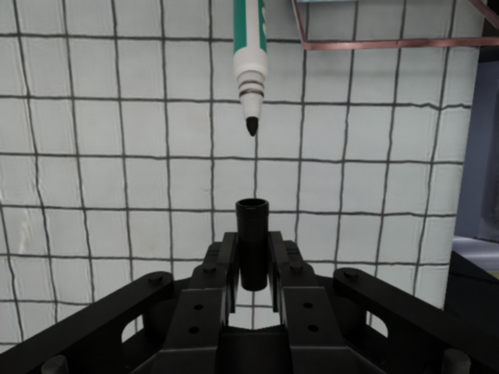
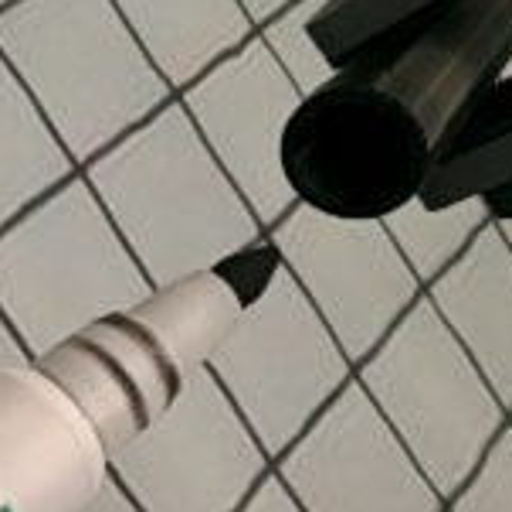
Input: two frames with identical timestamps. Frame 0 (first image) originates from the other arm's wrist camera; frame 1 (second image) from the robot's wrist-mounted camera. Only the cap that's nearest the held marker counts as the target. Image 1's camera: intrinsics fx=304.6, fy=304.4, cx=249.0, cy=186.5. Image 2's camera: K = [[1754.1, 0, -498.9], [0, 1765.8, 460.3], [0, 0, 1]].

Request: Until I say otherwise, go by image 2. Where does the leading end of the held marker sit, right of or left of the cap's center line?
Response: Right
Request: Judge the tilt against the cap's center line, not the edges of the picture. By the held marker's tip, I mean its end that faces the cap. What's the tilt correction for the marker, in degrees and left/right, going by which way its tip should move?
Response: 19° left
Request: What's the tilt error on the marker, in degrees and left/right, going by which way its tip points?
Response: 19° right
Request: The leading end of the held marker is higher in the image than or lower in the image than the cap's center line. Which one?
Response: Higher
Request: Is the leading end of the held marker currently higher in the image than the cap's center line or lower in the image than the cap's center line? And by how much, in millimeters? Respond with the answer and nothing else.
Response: 4.2 mm higher
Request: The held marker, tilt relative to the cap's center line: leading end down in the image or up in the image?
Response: Up
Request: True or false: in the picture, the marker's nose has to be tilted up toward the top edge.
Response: False
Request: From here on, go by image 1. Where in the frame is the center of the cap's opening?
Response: [252, 202]
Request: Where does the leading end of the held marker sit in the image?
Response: [252, 135]
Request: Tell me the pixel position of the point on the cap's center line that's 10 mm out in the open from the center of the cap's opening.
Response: [251, 181]
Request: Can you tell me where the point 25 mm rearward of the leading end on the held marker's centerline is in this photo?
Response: [251, 87]
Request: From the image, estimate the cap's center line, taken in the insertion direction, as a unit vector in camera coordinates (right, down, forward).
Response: [0.03, 0.97, 0.22]
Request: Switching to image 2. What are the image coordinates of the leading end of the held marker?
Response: [276, 250]
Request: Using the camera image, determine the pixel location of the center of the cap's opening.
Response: [350, 156]
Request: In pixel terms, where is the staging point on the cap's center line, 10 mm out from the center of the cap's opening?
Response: [318, 192]
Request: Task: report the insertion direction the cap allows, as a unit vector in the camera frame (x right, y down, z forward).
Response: [0.64, -0.49, 0.59]
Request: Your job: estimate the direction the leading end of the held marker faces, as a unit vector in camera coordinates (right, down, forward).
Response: [0.80, -0.59, 0.11]
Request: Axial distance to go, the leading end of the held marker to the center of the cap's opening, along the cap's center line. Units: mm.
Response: 31.6 mm
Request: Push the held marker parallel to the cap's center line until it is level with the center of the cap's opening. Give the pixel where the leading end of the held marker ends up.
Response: [382, 130]
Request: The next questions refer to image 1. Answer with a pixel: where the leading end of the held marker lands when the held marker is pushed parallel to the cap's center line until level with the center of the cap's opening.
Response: [254, 204]
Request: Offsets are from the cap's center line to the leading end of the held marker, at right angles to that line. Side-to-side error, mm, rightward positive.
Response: 1.0 mm
